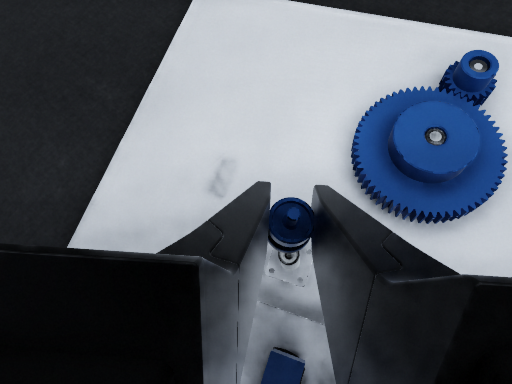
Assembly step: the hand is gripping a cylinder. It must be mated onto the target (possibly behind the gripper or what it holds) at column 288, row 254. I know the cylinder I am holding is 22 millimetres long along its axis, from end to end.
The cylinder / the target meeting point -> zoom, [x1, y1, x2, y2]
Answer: [260, 190, 360, 290]
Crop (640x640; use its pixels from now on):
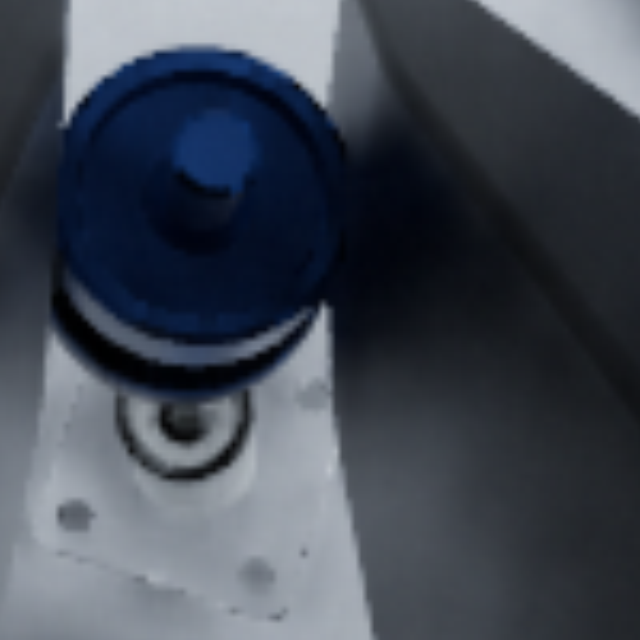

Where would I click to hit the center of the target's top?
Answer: (183,409)

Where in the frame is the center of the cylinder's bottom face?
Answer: (177,259)

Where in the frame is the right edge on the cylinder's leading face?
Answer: (325,257)

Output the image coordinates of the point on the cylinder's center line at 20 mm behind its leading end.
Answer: (212,163)

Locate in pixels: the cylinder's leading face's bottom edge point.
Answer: (181,407)

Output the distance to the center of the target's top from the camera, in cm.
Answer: 14.7 cm

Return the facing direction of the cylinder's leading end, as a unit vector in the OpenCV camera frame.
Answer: [0.01, 0.29, 0.96]

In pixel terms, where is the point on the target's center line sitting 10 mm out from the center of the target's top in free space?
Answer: (176,375)

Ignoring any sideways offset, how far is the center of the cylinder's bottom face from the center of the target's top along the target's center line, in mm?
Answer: Can't tell exactly from nearly end-on: about 19 to 35 mm. A side view would help.

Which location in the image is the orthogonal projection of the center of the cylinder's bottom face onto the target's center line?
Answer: (158,292)

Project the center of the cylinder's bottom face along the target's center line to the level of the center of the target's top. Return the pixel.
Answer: (199,382)

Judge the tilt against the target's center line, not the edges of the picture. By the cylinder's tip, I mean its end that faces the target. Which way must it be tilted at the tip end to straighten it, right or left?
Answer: right

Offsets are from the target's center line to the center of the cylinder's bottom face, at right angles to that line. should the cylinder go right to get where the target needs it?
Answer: no

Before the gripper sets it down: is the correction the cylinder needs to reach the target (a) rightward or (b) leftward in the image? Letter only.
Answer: b

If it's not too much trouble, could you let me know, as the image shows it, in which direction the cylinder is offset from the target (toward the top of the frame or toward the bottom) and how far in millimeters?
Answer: Toward the top of the frame, 2 mm

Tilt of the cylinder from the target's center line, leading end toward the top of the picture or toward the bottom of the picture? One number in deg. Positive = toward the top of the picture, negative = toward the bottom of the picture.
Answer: 3

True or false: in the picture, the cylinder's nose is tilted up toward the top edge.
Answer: True
